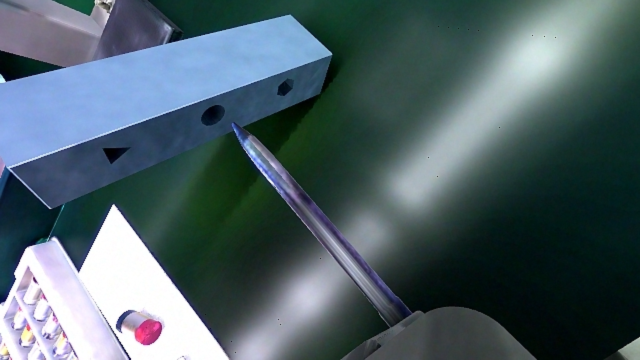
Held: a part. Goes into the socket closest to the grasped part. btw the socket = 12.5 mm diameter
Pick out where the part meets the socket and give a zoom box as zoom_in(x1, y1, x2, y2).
zoom_in(200, 80, 300, 180)
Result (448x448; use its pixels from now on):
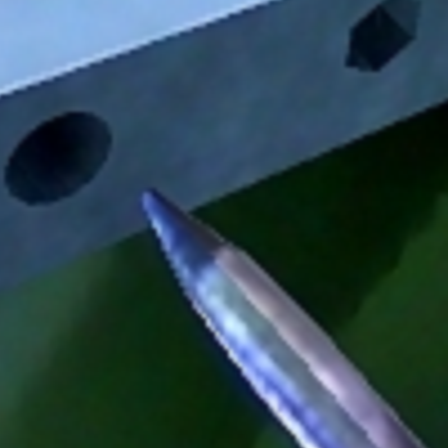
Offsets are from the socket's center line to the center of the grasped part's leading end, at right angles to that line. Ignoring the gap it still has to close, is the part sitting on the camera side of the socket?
No
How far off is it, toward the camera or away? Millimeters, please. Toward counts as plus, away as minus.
-1.5 mm
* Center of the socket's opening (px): [59, 159]
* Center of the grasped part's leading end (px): [149, 196]
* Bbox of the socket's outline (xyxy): [4, 112, 112, 204]
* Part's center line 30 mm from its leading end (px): [321, 398]
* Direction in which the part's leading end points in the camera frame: [-0.64, -0.71, 0.29]
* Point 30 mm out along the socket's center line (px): [226, 360]
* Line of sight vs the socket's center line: 53.2 degrees
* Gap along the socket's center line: 9.1 mm
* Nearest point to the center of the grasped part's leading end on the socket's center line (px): [107, 217]
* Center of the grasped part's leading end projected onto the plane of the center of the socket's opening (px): [100, 139]
